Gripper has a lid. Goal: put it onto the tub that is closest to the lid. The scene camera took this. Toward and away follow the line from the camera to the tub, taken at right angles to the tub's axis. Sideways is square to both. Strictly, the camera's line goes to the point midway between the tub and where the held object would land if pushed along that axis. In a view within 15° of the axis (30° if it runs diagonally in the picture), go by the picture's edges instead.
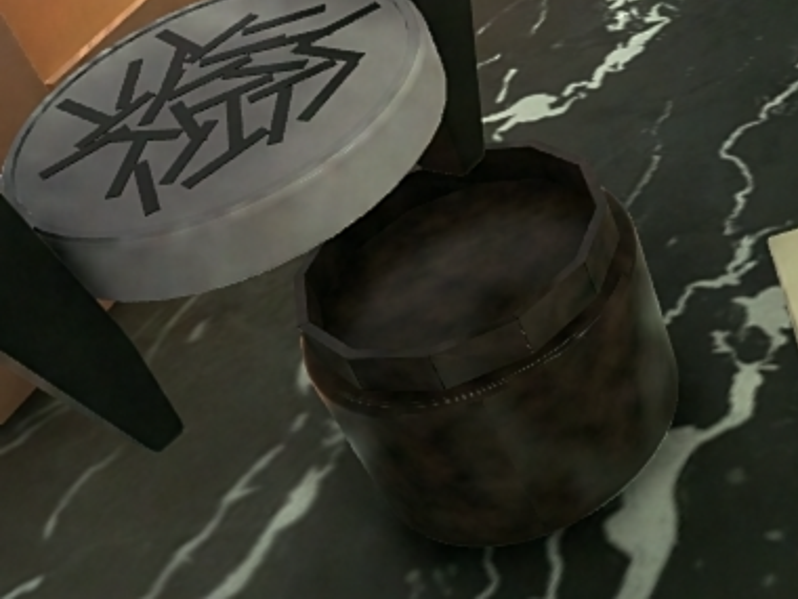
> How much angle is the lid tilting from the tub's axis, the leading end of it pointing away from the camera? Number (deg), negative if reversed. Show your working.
Leading end at [243, 150]
10 mm back along its center line: [206, 79]
If it were straight, that would be at [204, 77]
The difference has a component of 2.0 px nearer to the camera
At about 3.83 px/mm, that's 2.0 / 3.83 = 0.5 mm
Its tail end leans asin(0.5 / 10) = 3° that way, so its leading end points further from the camera
Answer: 3
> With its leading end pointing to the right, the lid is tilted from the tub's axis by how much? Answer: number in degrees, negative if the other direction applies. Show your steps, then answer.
Leading end at [243, 150]
10 mm back along its center line: [206, 79]
If it were straight, that would be at [204, 77]
The difference has a component of 1.2 px to the right
At about 9.65 px/mm, that's 1.2 / 9.65 = 0.1 mm
Its tail end leans asin(0.1 / 10) = 1° that way, so its leading end points to the left
Answer: -1
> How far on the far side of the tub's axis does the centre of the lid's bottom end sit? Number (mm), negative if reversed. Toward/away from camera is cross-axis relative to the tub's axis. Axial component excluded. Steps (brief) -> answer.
Leading end at [243, 150], tub at [448, 240]
Gap along the axis ≈ 26.5 mm
Pushed straight on, it lands at [334, 322]
Its miss has a component of 22.2 px nearer to the camera
Scale that way ≈ 4.54 px/mm
Offset = 22.2 / 4.54 = 4.9 mm
Answer: -4.9
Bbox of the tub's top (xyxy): [294, 140, 603, 357]
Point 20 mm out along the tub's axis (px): [391, 114]
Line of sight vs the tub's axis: 56°
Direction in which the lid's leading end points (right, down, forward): [0.23, 0.79, 0.56]
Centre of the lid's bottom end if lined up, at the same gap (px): [370, 69]
